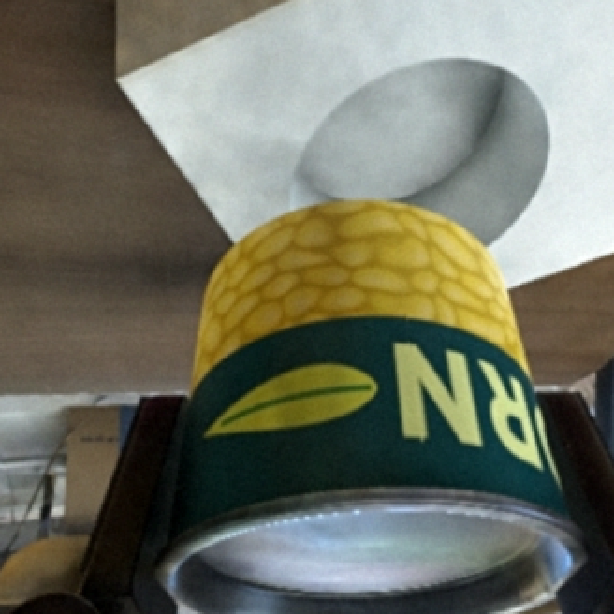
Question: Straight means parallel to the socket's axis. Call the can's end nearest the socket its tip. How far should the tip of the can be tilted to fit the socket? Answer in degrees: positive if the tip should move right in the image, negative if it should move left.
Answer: -6.8°

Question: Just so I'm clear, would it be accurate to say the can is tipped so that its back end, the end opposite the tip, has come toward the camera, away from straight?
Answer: Yes

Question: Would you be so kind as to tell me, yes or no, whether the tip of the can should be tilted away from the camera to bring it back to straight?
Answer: No

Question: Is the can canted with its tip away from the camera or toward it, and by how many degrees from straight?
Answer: Tip away from the camera, 8.3°

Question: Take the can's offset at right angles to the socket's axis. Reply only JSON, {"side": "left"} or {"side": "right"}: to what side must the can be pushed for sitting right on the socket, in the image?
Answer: {"side": "right"}
